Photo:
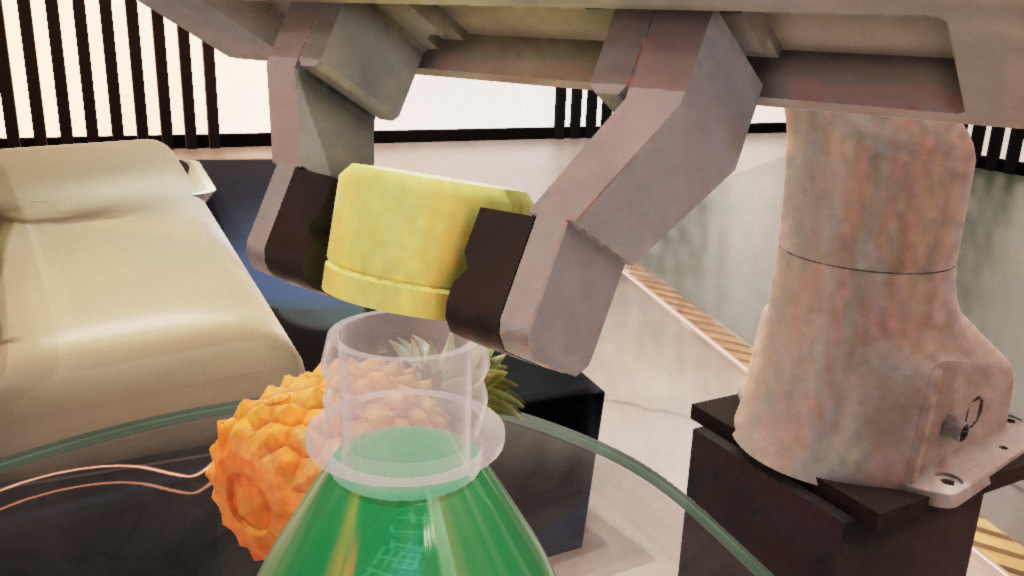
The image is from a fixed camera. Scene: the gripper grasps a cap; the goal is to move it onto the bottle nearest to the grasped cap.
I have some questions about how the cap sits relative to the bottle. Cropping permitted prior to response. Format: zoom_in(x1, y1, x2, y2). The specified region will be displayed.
zoom_in(230, 110, 560, 440)
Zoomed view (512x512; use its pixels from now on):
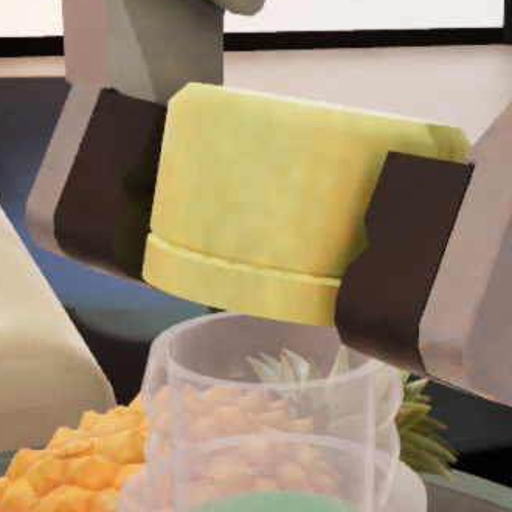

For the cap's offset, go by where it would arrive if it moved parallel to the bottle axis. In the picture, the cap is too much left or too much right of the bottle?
Too much right

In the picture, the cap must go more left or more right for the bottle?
More left

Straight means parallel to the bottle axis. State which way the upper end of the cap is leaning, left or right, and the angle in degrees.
Right, 8.3 degrees

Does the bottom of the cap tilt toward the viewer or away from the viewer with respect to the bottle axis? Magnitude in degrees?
toward, 8.1 degrees

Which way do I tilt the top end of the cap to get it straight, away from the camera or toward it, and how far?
Toward the camera, 8.1 degrees

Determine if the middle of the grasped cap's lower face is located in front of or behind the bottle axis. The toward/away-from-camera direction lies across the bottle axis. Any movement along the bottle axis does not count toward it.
in front

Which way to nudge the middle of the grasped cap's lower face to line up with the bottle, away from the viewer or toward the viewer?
away

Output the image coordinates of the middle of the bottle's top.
(273, 345)

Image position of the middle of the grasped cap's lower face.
(297, 294)

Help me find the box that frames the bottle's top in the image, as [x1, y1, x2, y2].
[148, 307, 396, 391]

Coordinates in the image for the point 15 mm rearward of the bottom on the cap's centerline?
(319, 147)

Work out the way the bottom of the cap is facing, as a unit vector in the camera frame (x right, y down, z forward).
[-0.16, 0.98, 0.13]

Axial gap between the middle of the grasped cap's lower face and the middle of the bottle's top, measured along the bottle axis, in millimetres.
6.2 mm

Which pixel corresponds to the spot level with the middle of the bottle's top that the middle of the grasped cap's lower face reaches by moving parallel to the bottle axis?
(297, 351)

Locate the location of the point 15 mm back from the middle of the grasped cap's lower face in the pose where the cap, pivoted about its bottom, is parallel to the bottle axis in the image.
(298, 148)

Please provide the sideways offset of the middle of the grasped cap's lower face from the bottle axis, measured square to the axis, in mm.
3.1 mm
